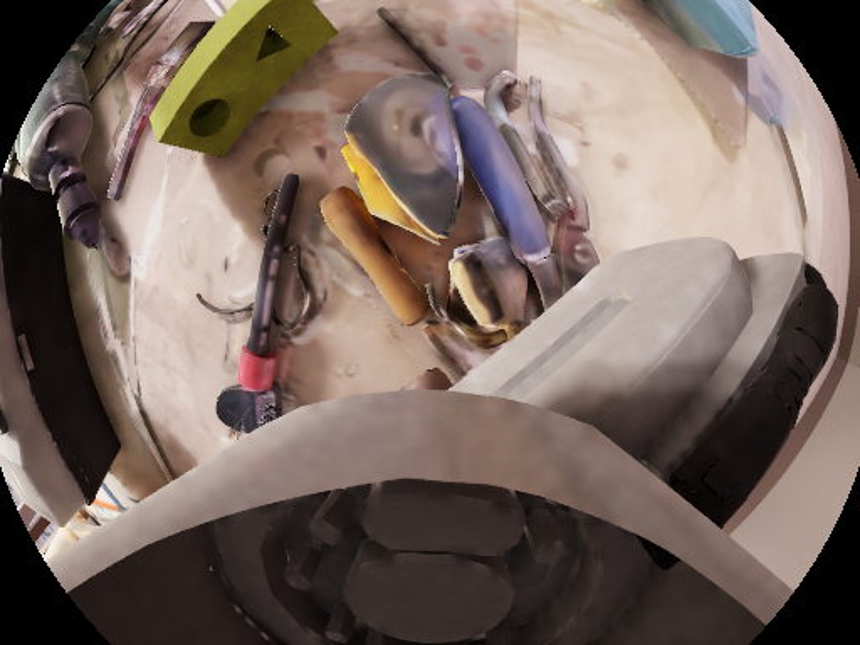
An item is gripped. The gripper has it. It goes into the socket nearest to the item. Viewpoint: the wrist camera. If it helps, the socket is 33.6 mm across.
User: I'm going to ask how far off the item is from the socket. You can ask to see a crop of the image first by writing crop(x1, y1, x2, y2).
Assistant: crop(70, 0, 590, 520)
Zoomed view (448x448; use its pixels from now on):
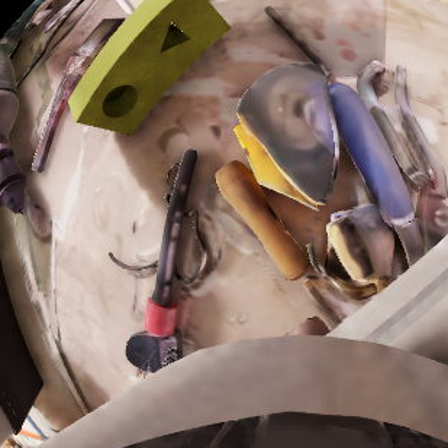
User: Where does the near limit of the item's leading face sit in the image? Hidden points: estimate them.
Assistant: [294, 325]
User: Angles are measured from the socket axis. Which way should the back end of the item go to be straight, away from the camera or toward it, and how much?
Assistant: Away from the camera, 16 degrees.
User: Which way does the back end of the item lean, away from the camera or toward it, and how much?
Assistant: Toward the camera, 16 degrees.
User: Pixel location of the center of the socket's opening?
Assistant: [120, 101]
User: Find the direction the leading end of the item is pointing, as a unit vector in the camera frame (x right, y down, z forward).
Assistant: [-0.60, -0.76, 0.25]
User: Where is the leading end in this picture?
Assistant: [295, 328]
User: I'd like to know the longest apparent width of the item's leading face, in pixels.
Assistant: 44 px
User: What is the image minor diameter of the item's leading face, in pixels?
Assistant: 6 px
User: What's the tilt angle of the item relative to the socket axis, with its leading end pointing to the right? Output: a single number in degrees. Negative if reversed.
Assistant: 3
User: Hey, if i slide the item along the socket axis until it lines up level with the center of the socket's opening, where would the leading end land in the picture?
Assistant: [127, 96]
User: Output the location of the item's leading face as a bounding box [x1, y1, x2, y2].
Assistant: [277, 314, 313, 341]
